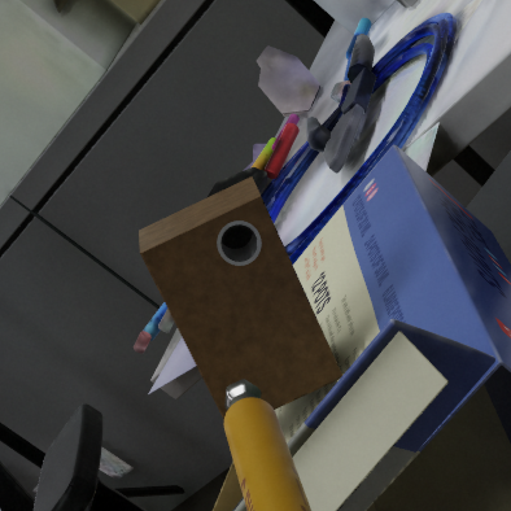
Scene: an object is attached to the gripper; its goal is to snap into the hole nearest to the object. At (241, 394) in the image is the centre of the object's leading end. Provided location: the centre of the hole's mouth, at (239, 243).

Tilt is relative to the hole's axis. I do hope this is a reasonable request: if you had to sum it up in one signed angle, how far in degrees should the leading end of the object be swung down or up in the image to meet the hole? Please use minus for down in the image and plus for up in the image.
-4°
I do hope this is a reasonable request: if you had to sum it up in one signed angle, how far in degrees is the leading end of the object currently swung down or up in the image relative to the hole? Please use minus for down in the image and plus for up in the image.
+4°
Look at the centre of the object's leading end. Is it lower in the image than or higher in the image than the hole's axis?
higher
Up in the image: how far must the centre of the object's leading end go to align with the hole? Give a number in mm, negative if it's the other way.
-6.2
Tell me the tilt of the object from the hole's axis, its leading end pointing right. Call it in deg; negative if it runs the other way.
-2
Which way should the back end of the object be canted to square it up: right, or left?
It should be canted left.
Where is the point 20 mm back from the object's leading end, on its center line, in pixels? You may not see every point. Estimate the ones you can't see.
(257, 444)
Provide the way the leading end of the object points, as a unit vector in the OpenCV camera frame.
[-0.18, -0.49, 0.85]
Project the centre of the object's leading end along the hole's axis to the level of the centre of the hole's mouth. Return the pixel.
(198, 217)
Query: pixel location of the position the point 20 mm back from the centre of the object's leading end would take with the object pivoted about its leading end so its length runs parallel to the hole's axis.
(251, 435)
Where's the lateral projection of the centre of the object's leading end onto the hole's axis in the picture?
(303, 431)
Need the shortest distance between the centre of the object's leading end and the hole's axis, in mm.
11.0
